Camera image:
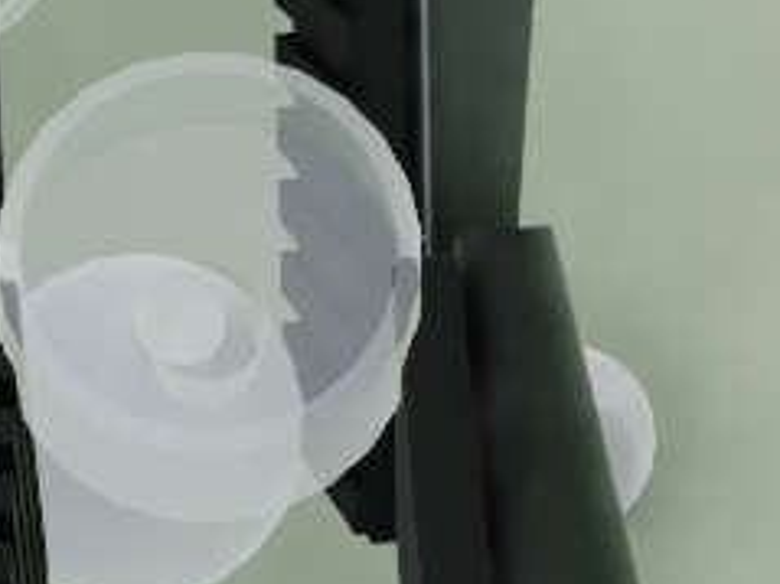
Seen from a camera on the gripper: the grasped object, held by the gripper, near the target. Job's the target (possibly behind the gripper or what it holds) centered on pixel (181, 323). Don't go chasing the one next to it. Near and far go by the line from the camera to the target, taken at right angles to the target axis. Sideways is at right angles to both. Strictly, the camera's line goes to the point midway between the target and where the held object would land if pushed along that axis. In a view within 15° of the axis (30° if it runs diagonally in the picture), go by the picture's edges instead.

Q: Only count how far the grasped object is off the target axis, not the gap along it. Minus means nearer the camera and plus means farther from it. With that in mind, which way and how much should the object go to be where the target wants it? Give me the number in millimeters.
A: +3.6 mm

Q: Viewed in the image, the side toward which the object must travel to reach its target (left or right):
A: Left

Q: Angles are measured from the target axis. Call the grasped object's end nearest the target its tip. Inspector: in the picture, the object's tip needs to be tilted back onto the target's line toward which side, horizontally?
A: Left

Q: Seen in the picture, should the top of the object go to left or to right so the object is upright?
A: right

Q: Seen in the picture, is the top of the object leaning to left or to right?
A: left
